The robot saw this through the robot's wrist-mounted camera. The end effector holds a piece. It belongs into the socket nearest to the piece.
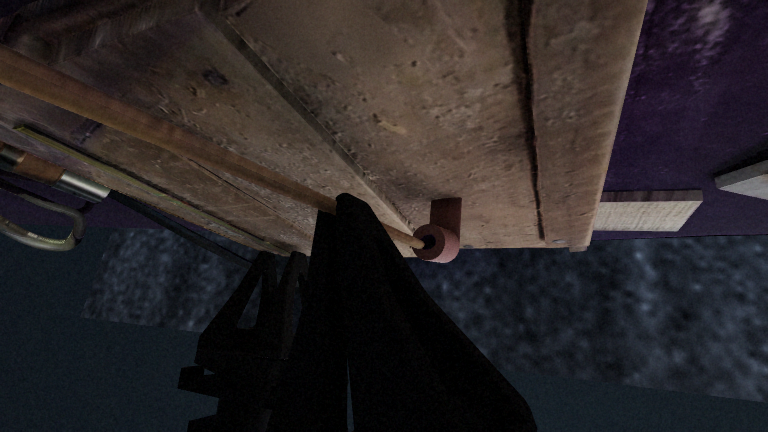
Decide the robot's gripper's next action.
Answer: Swing the piece's rear end 4.2° toward the bottom of the picture, pivoting on its leading end. Move the piece 2.0 mm toward the top of the picture. Then push it straight in.
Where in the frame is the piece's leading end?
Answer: (420, 244)
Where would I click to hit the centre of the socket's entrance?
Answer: (427, 242)
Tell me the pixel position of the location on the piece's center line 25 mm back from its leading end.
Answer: (396, 234)
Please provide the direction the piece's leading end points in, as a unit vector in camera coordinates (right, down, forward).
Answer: [0.43, 0.22, 0.87]
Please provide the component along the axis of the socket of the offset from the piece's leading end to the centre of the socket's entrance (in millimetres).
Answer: 5.9
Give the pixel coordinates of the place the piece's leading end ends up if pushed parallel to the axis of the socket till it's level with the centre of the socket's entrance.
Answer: (425, 246)
